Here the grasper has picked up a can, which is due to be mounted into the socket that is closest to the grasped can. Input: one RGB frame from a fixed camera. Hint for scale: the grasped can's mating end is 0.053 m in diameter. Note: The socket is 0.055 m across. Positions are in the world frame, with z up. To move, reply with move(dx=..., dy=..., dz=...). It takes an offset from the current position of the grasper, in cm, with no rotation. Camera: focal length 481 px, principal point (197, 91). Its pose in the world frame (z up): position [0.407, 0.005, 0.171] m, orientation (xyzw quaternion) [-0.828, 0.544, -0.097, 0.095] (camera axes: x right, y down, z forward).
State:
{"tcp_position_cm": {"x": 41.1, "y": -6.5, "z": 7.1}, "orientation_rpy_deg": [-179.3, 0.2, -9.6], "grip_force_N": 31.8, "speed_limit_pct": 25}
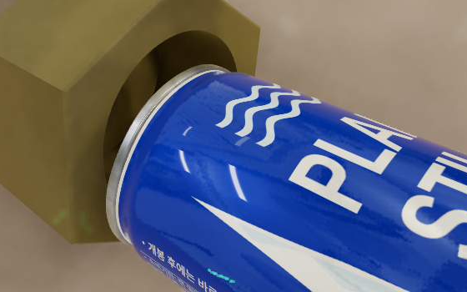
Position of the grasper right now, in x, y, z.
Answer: {"x": 41.1, "y": -6.5, "z": 7.1}

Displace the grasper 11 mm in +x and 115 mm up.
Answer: move(dx=1.1, dy=0.0, dz=11.5)

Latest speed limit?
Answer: 25%
